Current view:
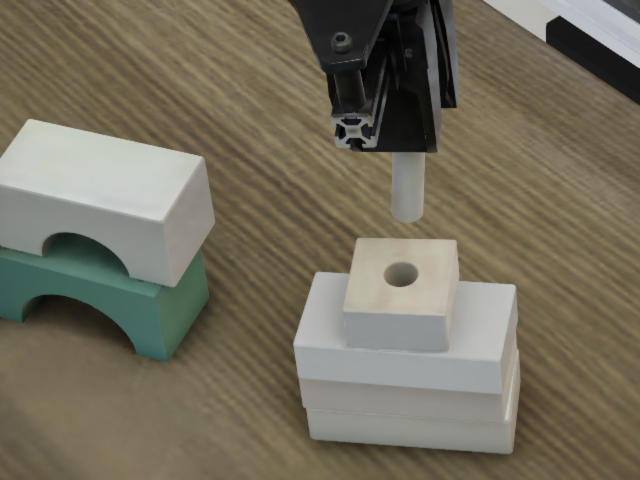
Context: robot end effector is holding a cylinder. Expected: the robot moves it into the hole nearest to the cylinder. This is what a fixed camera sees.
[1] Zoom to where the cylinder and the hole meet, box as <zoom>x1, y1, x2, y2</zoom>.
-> <zoom>310, 110, 520, 320</zoom>
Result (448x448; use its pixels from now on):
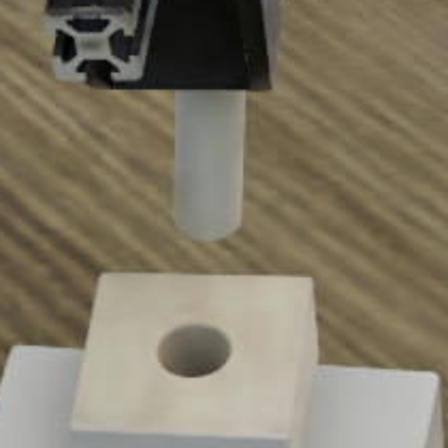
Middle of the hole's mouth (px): [193, 349]
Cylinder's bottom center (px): [207, 217]
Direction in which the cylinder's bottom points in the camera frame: [0.01, 0.70, 0.71]
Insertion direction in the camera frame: [0.09, 0.71, 0.69]
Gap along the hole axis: 25.5 mm
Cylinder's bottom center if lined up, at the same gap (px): [179, 210]
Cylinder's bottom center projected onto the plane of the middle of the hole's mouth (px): [220, 356]

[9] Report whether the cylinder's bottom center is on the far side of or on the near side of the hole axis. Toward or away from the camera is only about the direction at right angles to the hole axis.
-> Near side

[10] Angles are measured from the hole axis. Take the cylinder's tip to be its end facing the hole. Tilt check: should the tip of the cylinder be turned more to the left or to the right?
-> right

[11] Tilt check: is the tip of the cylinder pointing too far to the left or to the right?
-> left
